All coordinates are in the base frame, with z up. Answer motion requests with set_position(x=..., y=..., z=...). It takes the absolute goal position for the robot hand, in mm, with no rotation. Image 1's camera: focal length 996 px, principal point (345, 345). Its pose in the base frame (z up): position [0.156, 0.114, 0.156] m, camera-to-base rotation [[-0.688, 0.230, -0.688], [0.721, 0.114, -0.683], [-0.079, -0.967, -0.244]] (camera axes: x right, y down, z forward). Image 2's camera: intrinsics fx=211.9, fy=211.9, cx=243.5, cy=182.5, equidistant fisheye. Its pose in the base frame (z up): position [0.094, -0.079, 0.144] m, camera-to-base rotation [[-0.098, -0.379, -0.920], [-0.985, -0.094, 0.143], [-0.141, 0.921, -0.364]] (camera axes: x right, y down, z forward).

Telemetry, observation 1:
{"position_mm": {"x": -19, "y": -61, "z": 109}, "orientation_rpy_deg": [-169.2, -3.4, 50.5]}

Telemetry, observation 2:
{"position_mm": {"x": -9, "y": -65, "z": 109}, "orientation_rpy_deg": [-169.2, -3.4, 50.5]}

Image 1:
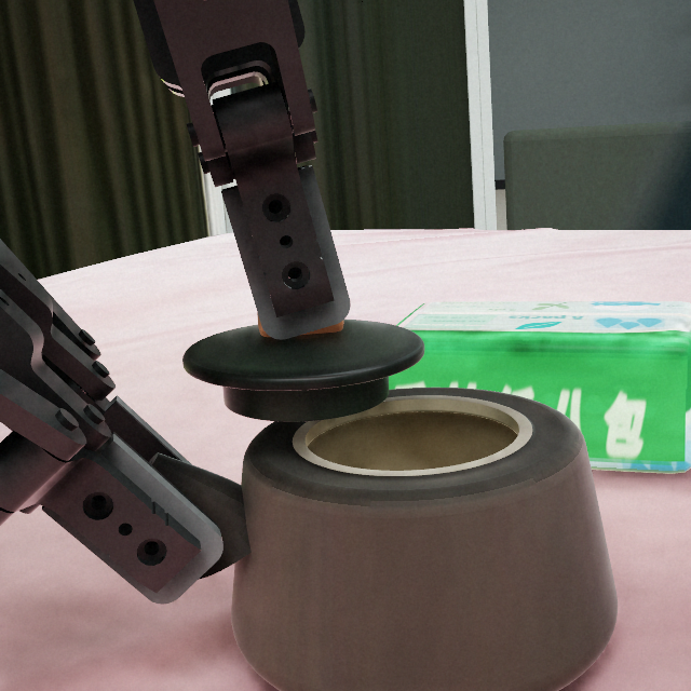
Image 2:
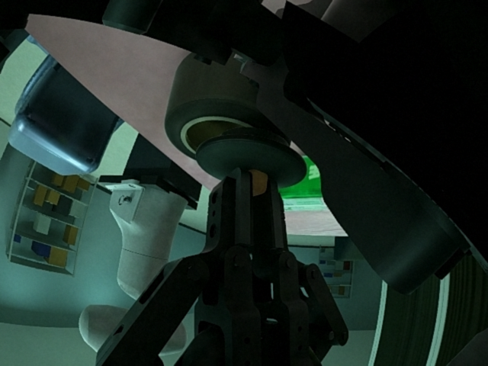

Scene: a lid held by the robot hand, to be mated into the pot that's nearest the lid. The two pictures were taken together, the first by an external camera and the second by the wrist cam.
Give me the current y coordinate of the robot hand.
-65 mm
